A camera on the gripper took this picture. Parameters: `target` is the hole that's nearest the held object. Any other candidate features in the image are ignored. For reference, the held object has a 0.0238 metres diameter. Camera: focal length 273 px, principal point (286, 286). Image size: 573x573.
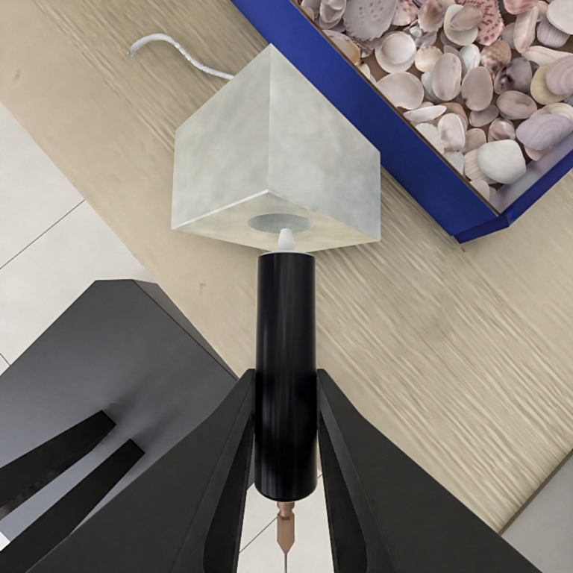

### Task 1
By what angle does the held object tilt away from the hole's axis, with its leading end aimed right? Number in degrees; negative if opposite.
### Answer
-1
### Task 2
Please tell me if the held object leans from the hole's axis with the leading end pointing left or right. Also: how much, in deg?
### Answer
1 degree left
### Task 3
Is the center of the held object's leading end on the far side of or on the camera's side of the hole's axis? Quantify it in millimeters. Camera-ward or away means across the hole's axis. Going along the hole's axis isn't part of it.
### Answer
1.9 mm to the far side
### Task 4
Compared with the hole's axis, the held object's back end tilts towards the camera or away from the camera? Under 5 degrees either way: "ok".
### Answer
ok
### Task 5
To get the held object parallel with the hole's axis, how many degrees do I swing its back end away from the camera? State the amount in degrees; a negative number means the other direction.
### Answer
1
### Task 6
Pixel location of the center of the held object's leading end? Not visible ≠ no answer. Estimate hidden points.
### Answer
(286, 230)
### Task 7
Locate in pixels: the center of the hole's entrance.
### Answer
(280, 224)
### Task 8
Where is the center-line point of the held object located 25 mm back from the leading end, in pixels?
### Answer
(286, 290)
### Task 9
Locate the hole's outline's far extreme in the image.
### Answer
(280, 233)
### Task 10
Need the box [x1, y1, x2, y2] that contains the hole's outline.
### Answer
[247, 213, 313, 233]
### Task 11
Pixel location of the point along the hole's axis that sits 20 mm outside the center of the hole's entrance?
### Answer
(279, 274)
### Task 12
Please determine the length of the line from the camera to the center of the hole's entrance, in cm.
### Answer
11.3 cm
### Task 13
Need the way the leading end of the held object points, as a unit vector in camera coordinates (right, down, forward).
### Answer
[0.00, -1.00, 0.10]
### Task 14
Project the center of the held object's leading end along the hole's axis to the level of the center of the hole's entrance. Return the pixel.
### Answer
(286, 226)
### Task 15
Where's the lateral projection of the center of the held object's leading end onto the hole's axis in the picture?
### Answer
(280, 228)
